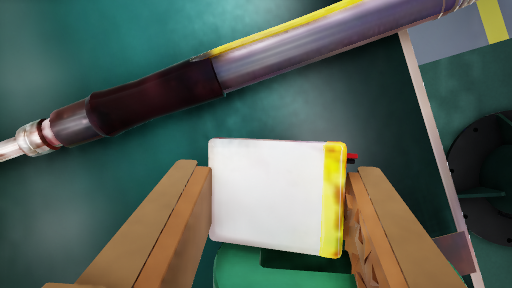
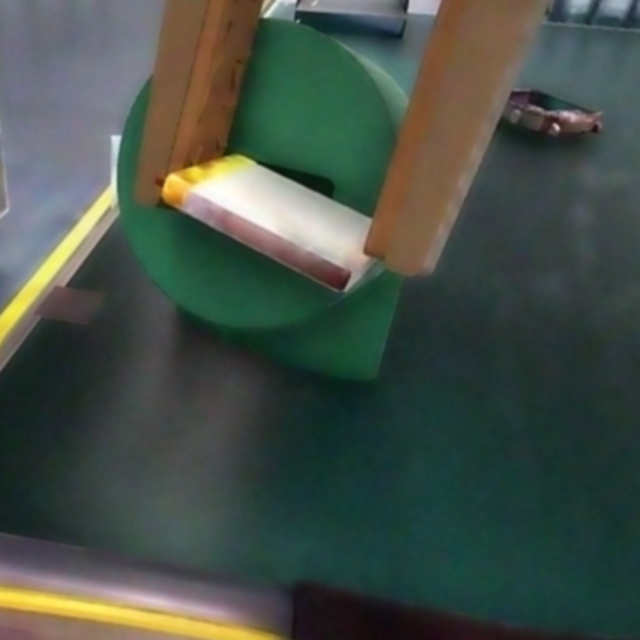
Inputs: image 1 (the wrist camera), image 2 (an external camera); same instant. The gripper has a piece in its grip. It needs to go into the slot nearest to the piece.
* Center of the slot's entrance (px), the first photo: (333,261)
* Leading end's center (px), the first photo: (272,247)
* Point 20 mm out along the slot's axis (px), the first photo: (341,168)
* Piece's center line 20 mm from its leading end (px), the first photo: (276,149)
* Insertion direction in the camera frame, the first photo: [-0.01, 0.96, 0.27]
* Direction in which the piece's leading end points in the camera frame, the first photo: [-0.03, 1.00, 0.06]
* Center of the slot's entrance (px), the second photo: (241,181)
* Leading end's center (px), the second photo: (309,199)
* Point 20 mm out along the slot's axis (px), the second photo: (182,183)
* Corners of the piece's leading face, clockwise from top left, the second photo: (236,150), (399,227), (386,252), (228,174)
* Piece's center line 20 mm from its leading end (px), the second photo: (253,238)
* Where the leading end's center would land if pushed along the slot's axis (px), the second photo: (314,199)
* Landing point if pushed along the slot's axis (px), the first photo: (272,257)
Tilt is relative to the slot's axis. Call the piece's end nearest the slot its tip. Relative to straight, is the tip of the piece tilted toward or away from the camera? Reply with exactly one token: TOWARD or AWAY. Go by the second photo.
TOWARD
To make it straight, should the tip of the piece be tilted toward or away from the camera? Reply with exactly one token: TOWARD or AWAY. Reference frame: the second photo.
AWAY
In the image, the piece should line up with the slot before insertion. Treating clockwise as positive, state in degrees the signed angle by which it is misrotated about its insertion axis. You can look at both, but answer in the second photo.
+12°
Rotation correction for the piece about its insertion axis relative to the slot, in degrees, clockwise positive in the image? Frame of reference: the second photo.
-12
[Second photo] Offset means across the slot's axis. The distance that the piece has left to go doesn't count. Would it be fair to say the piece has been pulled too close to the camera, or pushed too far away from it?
pulled
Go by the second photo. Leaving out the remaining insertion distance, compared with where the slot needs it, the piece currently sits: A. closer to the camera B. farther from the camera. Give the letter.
A
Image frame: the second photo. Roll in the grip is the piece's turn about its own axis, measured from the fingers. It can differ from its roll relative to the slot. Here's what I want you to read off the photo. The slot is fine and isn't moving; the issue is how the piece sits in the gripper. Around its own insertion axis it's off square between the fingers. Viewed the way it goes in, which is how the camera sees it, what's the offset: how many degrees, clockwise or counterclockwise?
12 degrees clockwise
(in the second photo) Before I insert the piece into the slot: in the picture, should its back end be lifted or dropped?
Lifted
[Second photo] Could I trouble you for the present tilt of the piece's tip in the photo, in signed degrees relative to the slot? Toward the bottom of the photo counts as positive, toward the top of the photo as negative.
-12°
